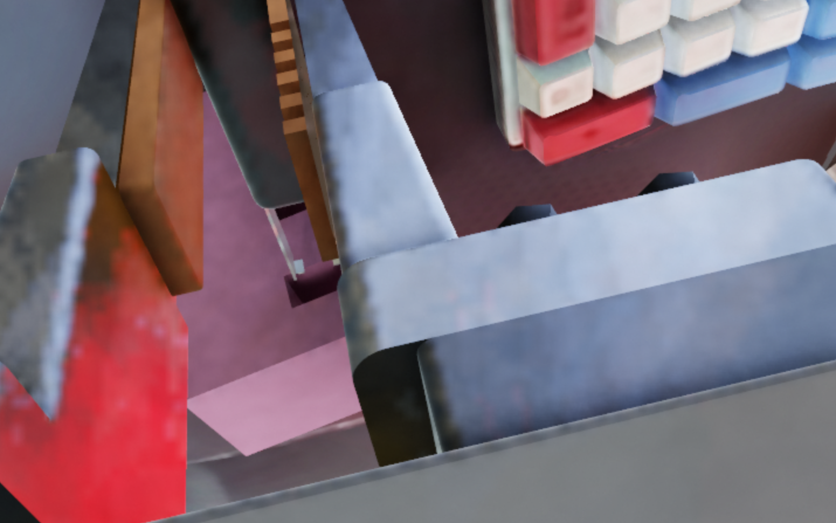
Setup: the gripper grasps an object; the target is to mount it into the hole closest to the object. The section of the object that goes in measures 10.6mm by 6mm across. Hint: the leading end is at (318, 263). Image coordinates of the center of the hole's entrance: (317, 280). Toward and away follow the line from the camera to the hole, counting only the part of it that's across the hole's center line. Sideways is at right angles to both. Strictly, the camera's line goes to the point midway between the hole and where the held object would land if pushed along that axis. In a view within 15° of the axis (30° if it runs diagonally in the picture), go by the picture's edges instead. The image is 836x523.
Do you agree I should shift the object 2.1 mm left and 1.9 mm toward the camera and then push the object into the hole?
No. Tilt the object's back end 6° left and 8° away from the camera, pivoting on its leading end. Turn it 5° counterclockwise, as seen from its back end. Then make that move, and slide it straight in.
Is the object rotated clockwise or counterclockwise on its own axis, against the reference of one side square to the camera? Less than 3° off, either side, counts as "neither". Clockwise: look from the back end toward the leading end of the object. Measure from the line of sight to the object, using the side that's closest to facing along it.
Clockwise
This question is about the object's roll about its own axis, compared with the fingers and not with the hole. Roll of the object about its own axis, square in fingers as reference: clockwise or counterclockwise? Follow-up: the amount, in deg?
1° counterclockwise
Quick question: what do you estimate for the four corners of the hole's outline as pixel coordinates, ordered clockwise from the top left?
(283, 276), (341, 253), (351, 284), (291, 308)
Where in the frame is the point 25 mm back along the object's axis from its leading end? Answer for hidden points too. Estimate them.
(293, 192)
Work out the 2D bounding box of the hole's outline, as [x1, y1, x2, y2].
[283, 253, 351, 308]
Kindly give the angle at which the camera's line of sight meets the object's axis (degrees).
31
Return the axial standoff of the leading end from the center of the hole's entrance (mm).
2.2
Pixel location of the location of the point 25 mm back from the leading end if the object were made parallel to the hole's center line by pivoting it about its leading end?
(272, 188)
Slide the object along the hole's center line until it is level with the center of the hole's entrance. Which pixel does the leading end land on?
(321, 268)
